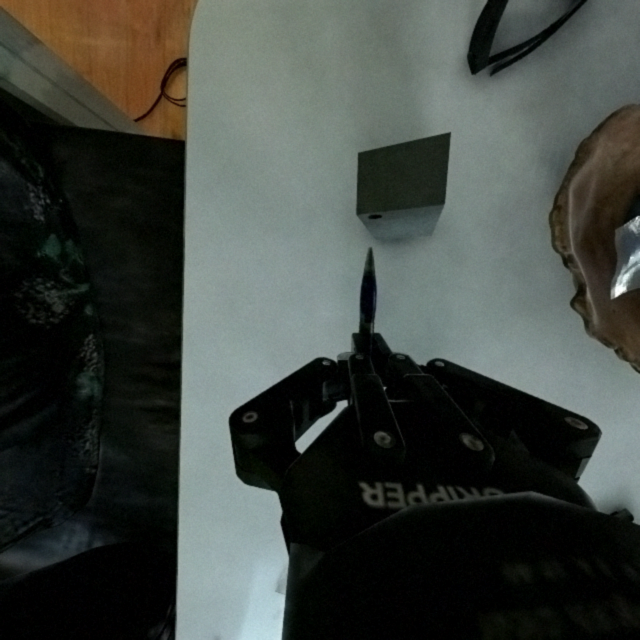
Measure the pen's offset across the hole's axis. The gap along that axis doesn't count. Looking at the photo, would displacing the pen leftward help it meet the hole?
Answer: No

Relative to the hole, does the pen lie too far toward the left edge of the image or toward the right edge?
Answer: It lies too far toward the left edge.
